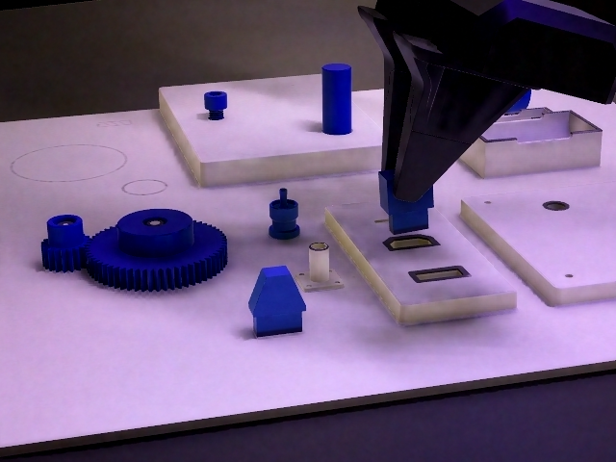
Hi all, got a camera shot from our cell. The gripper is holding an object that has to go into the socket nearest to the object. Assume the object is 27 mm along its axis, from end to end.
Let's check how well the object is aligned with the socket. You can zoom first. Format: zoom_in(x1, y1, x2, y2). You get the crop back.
zoom_in(370, 180, 470, 280)
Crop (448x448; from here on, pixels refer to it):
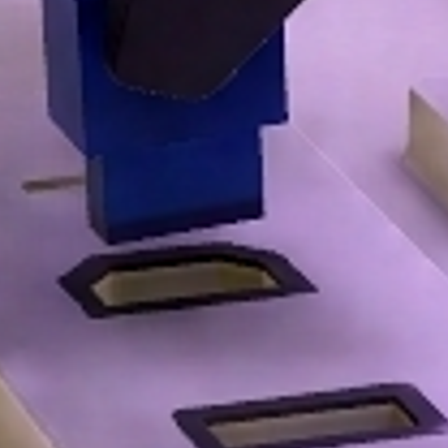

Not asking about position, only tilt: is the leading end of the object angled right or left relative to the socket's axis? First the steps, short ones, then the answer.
Leading end at (173,217)
10 mm back along its center line: (168,123)
If it were straight, that would be at (174,122)
The difference has a component of 6.6 px left
At about 10.26 px/mm, that's 6.6 / 10.26 = 0.6 mm
Its top leans asin(0.6 / 10) = 3° that way, so its leading end points right
So: right

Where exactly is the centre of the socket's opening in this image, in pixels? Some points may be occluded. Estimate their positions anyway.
(180,277)

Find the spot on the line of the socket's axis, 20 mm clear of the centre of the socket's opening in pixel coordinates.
(182,87)

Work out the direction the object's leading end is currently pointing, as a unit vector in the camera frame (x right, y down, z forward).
[0.08, 0.92, 0.38]

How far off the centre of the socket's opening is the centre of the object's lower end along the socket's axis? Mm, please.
6.5 mm

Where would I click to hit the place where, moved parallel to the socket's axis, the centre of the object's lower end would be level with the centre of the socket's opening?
(172,278)
